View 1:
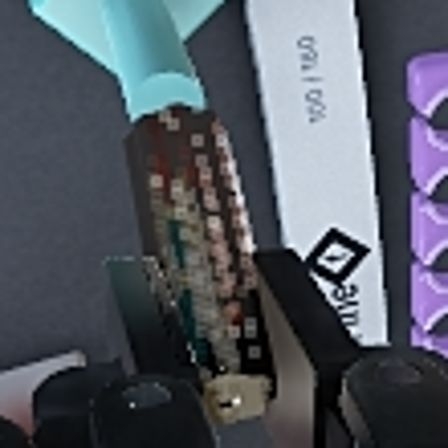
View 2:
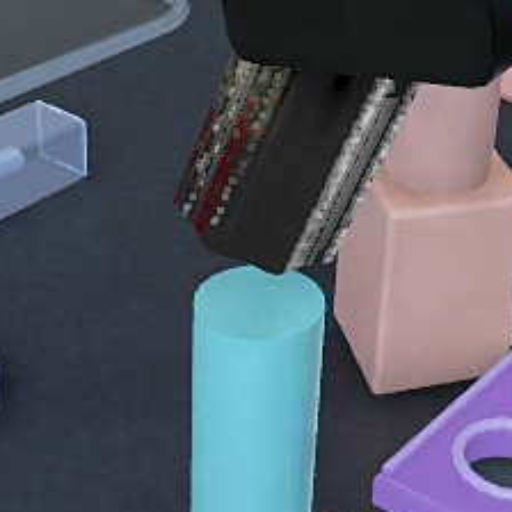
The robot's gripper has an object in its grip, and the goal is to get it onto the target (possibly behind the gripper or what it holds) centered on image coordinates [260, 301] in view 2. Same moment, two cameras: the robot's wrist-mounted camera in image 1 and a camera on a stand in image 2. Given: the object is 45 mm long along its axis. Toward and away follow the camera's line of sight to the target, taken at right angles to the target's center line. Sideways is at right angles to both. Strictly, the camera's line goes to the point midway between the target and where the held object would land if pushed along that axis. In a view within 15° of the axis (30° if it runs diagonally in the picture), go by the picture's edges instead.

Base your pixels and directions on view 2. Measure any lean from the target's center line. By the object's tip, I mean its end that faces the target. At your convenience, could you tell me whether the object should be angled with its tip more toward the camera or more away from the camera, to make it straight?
Toward
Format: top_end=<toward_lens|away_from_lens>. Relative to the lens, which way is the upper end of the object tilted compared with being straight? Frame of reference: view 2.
top_end=toward_lens
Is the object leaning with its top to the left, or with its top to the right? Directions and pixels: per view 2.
Top to the right
